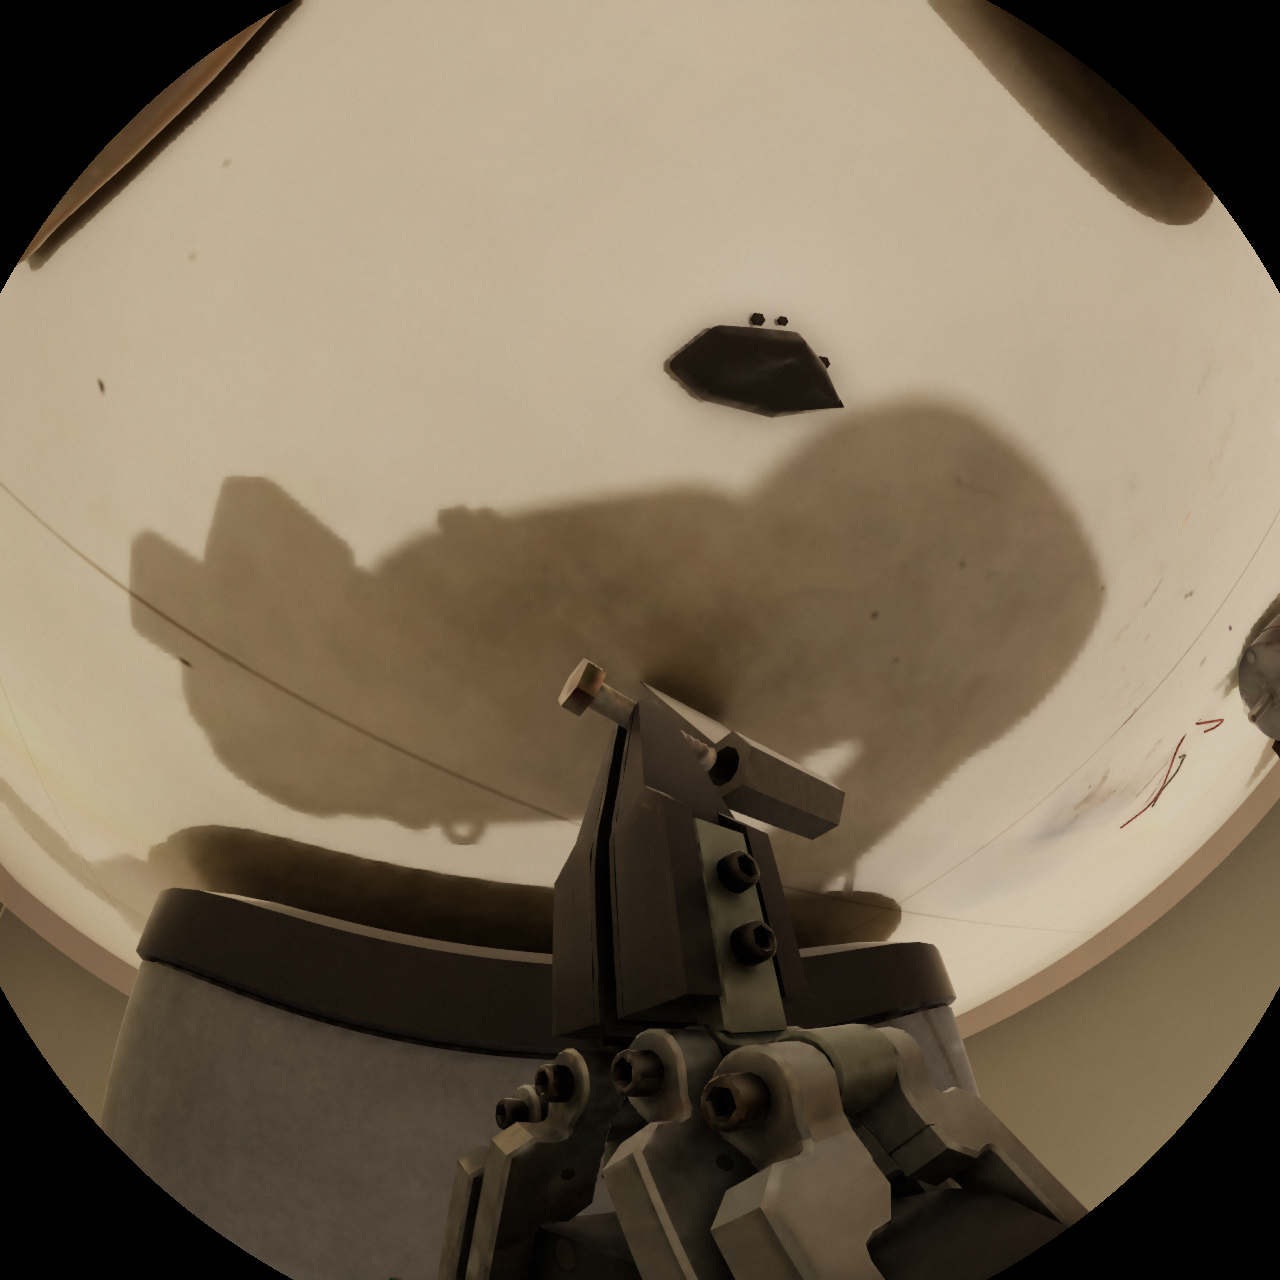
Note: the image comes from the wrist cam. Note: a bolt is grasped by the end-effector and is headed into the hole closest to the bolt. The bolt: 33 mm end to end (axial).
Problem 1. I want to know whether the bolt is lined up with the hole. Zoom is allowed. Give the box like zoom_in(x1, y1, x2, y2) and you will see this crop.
zoom_in(590, 660, 790, 860)
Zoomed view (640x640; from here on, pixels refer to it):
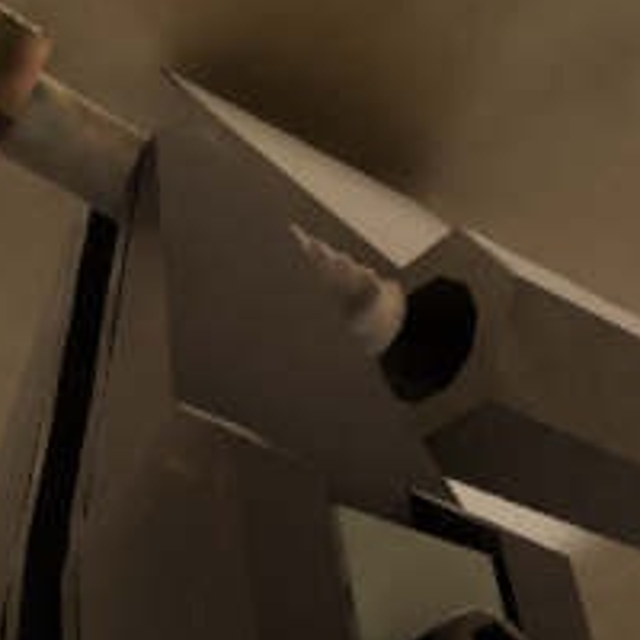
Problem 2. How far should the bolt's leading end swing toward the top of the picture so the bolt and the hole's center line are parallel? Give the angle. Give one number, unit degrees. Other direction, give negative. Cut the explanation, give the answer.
+4.2
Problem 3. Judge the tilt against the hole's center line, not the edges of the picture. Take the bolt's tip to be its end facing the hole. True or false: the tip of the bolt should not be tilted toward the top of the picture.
False
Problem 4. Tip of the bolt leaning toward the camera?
Yes
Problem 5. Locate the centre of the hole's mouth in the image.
(428, 339)
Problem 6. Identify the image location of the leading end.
(382, 324)
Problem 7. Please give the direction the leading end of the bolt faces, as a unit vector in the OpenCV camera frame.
[0.81, 0.52, 0.27]
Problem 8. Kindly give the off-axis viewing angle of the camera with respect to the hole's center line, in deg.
51.9 deg
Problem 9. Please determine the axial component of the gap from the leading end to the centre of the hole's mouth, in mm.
4.0 mm
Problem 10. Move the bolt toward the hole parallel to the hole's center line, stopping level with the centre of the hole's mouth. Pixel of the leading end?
(425, 344)
